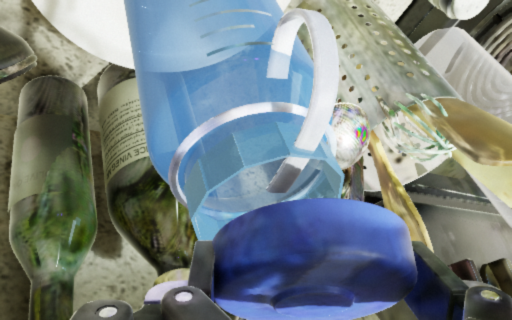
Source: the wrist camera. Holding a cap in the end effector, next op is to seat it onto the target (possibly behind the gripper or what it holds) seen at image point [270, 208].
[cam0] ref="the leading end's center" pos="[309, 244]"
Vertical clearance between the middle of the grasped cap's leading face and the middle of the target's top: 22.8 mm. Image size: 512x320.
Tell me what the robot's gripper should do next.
Swing the cap's rear end 16 degrees to the right, pivoting on its leading end. Move the cap 9 mm to the left and 3 mm further from the camera. Then push it straight on.
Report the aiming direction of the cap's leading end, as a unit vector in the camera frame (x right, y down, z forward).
[-0.02, -0.80, 0.60]
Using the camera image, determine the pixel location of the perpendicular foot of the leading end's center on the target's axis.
[288, 256]
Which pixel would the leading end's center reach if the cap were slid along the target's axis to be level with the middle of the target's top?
[289, 197]
